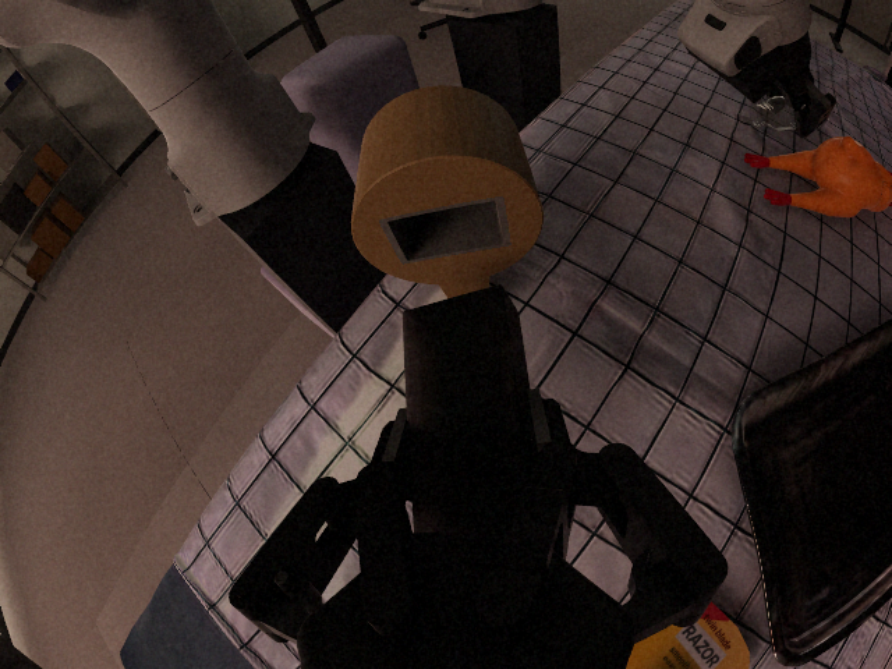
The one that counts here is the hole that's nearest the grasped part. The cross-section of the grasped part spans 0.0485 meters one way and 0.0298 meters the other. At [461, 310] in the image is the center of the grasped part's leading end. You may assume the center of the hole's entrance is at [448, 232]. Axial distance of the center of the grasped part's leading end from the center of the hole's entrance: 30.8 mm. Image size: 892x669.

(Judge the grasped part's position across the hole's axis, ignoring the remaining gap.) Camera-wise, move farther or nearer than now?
Nearer
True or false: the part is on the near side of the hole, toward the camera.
False
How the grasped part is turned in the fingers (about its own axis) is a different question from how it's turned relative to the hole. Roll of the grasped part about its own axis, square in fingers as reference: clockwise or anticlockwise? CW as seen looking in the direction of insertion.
anticlockwise
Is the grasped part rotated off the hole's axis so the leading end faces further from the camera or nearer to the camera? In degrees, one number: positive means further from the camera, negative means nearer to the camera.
0
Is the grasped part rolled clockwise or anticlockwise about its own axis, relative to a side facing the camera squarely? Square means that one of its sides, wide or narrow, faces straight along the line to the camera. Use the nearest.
anticlockwise
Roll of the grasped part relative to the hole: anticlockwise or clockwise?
anticlockwise
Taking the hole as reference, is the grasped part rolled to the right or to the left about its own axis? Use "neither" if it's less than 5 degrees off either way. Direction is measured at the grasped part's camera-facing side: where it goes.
left
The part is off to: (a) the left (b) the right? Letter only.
b
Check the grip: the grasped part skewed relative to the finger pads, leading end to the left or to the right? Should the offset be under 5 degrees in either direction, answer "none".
none
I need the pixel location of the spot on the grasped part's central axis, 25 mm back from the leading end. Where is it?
[467, 360]
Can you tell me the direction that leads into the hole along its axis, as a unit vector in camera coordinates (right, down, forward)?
[-0.06, -0.90, 0.44]
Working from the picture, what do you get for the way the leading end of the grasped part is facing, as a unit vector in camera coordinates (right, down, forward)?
[-0.07, -0.90, 0.43]
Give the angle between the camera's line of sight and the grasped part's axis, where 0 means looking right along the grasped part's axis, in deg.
61 degrees
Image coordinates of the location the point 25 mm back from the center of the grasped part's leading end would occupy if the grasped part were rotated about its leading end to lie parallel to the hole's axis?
[466, 360]
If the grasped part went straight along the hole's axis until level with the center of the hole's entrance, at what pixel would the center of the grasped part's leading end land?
[457, 258]
